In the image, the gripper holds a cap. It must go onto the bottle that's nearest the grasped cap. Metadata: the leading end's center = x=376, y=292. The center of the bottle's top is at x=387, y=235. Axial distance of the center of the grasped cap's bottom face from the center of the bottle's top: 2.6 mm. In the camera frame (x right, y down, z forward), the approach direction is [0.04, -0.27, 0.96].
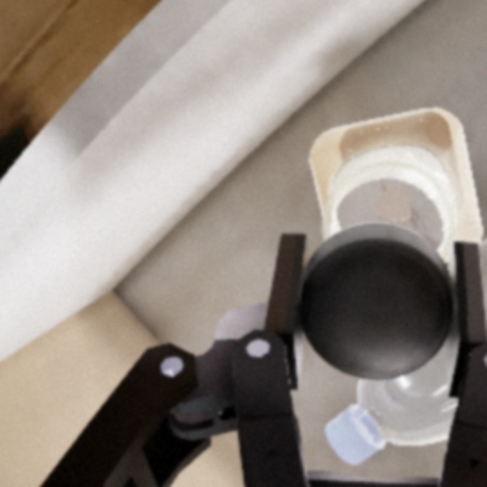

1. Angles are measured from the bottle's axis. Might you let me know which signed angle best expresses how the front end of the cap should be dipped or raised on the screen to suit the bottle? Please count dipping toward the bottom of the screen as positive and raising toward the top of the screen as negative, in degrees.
+6°
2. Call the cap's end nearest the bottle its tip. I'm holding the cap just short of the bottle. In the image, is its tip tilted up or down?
Up
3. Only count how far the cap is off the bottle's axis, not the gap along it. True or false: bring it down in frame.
False
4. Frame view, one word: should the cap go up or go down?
up
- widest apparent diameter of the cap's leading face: 148 px
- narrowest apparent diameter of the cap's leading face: 136 px
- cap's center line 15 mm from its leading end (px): x=376, y=313
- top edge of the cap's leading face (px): x=376, y=220
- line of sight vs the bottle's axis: 11 deg
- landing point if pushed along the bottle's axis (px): x=377, y=289
